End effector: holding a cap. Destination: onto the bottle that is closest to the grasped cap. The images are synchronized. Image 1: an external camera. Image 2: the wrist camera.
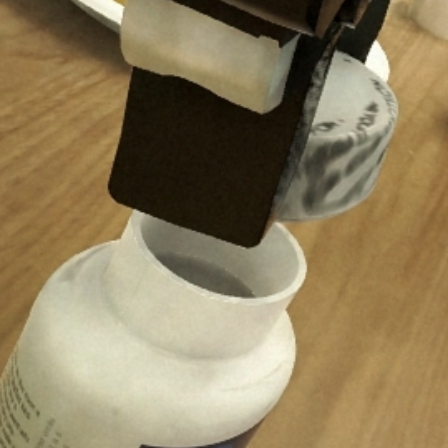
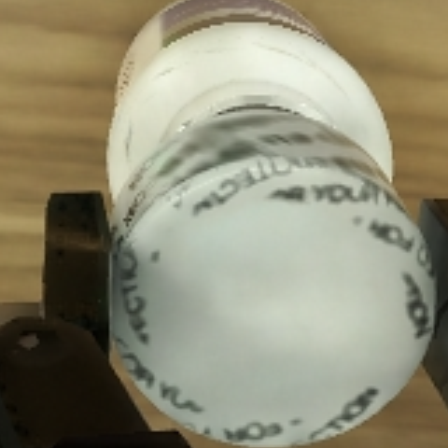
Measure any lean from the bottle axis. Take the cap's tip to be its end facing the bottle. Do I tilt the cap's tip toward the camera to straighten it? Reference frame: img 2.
No.
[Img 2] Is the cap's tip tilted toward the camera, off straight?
Yes.
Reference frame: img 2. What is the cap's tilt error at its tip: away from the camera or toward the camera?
The tip is off by 13° toward the camera.
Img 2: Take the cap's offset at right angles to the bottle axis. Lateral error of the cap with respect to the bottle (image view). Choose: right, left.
Left
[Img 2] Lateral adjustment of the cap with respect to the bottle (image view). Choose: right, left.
Right
